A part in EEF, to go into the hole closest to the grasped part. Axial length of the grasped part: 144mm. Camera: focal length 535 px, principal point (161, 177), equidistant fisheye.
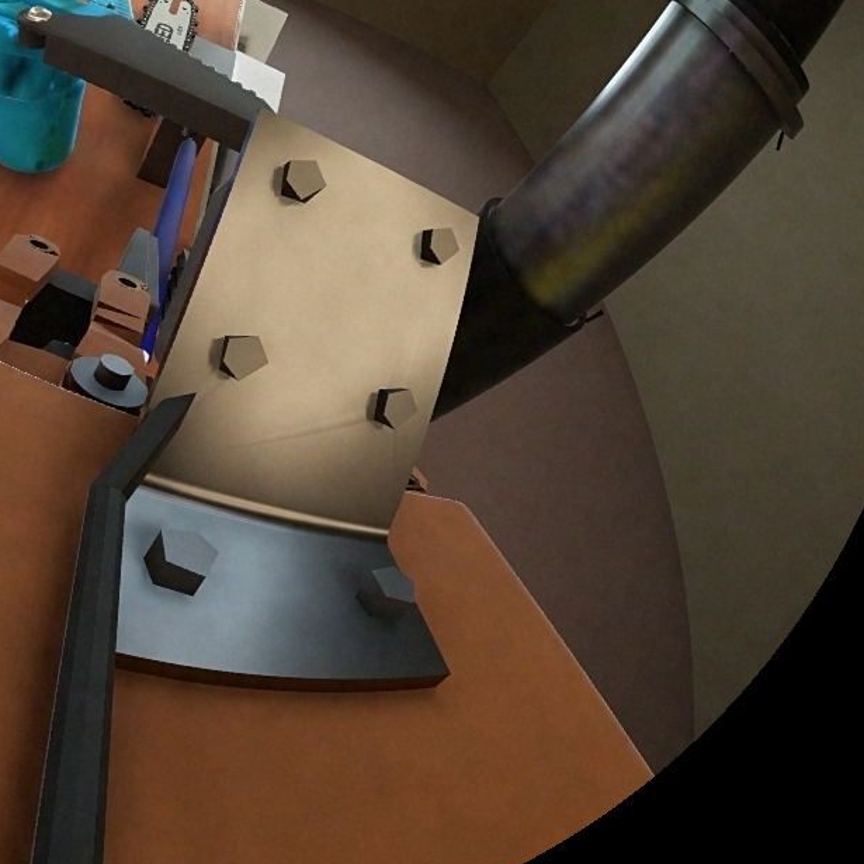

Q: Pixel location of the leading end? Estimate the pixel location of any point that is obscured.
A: (190, 138)
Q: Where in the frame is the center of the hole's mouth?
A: (189, 129)
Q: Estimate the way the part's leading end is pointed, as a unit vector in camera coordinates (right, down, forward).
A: [0.13, -0.50, 0.86]
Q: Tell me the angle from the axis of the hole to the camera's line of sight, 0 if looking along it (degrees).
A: 37.3°
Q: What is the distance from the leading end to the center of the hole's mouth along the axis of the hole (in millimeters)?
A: 8 mm
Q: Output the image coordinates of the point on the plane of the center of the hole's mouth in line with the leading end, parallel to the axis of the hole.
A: (192, 129)
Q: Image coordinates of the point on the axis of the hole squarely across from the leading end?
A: (187, 137)
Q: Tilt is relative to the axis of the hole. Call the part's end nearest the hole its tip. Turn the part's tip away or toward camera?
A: toward
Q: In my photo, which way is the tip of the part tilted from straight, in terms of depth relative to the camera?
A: Away from the camera
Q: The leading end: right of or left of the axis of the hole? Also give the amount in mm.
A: right, 2 mm
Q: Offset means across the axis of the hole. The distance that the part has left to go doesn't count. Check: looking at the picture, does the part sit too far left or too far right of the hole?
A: Too far right
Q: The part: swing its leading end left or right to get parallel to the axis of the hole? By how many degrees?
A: right, 1.4°
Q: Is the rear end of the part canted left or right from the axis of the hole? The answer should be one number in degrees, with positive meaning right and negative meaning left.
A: 1.4
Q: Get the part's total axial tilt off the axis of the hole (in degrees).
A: 12.0°
